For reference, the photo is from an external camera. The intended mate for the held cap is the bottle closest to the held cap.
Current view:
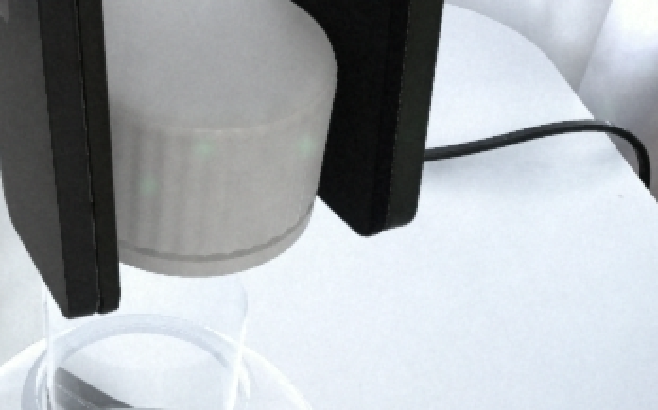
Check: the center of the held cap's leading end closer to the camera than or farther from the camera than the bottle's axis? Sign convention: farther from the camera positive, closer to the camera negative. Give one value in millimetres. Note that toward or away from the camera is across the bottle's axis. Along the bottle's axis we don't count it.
5.3

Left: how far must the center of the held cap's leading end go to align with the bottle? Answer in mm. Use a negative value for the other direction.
3.4

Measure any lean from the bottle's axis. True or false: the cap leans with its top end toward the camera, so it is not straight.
True

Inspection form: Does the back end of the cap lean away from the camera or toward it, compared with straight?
The back end leans 4.4° toward the camera.

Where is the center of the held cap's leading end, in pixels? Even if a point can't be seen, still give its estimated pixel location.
(188, 184)

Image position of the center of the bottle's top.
(149, 296)

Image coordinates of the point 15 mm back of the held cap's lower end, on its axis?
(196, 67)

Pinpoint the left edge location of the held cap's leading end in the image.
(56, 174)

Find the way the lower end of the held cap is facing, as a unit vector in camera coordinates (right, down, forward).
[-0.17, 0.67, 0.72]

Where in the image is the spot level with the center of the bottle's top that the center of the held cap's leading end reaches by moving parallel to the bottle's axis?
(181, 266)

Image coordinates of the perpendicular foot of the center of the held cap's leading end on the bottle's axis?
(153, 212)
